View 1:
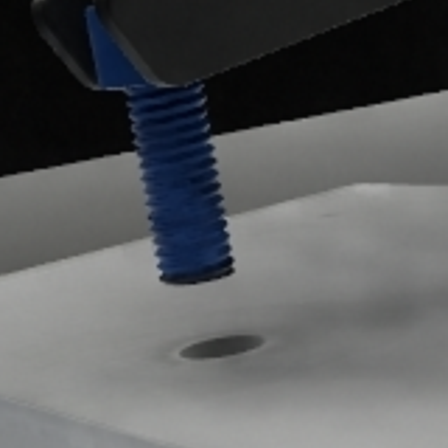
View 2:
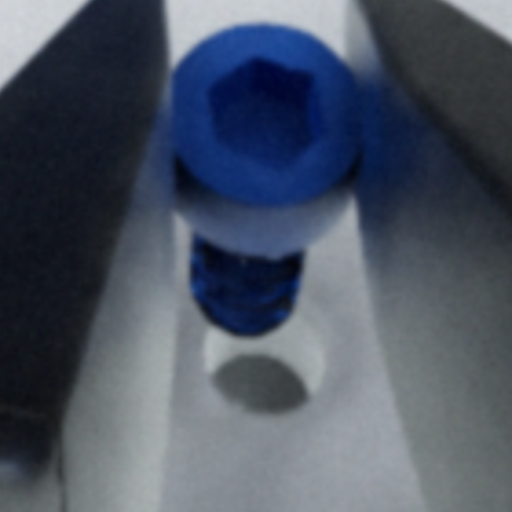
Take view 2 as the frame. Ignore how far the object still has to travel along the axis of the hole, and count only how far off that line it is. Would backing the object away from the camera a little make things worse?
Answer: Yes
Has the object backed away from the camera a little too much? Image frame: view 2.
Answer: Yes
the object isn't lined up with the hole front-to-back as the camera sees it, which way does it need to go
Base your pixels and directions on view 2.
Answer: forward, toward the camera
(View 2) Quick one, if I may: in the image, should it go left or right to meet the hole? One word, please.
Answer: right
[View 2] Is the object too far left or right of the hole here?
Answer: left
